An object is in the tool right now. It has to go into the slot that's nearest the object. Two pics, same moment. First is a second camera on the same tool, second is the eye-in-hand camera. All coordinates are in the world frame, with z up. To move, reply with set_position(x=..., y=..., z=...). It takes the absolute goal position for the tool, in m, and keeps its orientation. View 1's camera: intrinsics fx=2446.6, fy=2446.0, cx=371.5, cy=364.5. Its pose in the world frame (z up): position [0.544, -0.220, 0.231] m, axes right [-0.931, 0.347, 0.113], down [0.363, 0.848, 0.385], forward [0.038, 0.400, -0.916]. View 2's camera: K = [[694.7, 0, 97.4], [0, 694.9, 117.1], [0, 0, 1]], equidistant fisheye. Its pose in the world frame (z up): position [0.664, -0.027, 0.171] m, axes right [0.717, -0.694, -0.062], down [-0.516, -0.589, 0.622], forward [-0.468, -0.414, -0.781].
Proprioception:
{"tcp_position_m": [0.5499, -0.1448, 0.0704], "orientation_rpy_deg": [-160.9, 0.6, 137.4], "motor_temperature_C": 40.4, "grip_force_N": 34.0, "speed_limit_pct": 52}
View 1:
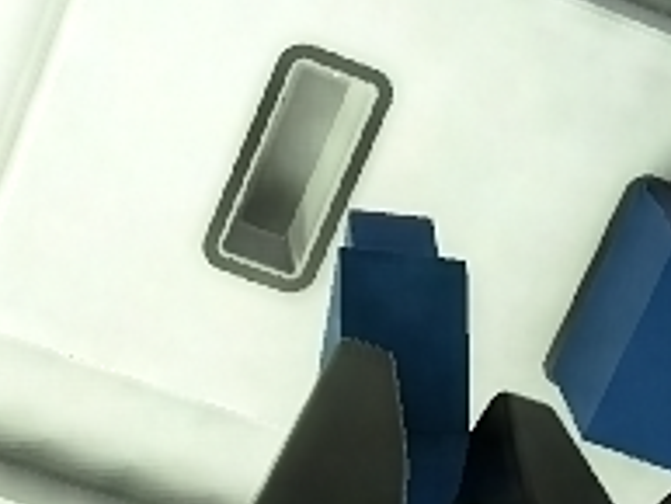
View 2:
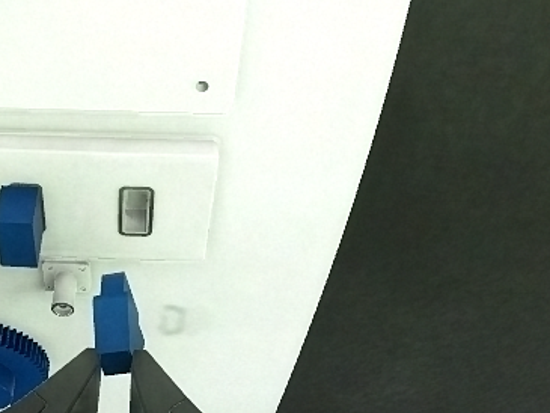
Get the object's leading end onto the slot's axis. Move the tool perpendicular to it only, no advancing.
set_position(x=0.5526, y=-0.1471, z=0.0704)
